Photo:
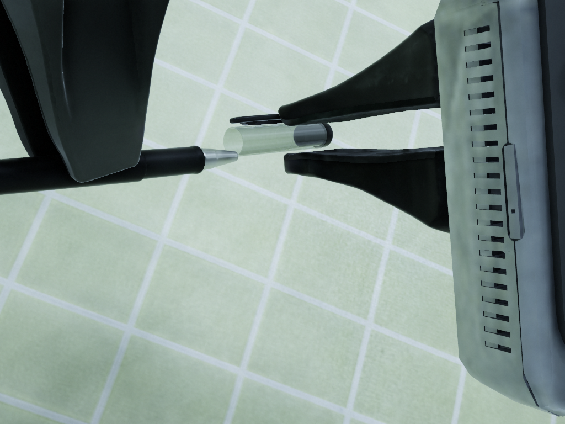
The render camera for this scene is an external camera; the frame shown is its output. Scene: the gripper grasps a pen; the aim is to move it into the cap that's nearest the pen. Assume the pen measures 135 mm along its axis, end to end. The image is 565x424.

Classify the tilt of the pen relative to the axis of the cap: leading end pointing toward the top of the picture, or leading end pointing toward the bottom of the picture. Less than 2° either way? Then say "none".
none

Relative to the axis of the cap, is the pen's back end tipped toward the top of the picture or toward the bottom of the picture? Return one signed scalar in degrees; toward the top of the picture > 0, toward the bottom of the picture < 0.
1

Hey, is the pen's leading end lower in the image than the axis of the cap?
yes

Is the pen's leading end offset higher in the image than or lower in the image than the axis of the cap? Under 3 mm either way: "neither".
lower

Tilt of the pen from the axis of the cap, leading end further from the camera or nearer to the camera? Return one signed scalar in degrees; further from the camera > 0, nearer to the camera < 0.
0

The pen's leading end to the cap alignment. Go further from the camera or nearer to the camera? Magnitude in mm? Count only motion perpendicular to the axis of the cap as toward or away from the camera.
7 mm further
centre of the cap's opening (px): (233, 142)
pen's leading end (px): (235, 156)
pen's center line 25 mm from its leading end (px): (170, 161)
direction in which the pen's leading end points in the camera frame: [0.72, -0.11, 0.69]
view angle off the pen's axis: 49°
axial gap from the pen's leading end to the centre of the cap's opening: 5 mm
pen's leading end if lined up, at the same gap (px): (220, 143)
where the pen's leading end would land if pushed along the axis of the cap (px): (248, 155)
